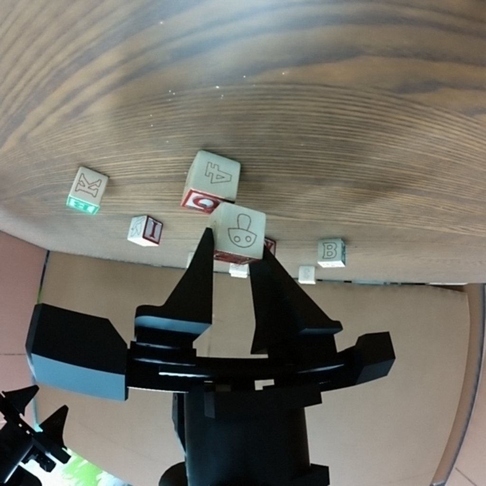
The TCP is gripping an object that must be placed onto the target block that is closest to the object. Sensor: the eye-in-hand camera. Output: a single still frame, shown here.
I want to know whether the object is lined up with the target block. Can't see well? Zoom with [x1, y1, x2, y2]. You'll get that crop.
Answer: [150, 160, 330, 340]
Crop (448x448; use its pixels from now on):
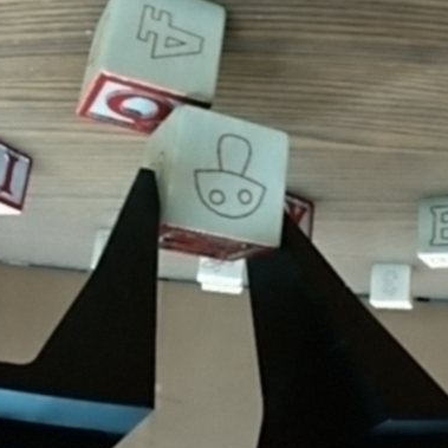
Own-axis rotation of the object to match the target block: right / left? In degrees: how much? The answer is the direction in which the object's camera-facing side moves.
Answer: right, 1.4°
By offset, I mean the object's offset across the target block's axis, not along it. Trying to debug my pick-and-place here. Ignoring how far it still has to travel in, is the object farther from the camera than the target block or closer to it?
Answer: Farther
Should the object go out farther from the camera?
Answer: No
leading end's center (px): [215, 135]
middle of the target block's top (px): [140, 110]
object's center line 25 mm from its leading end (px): [203, 227]
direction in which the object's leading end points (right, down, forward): [0.11, -0.96, 0.26]
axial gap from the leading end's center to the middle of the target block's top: 3 mm
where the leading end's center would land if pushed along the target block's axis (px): [216, 124]
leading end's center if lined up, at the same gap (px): [138, 121]
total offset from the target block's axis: 21 mm
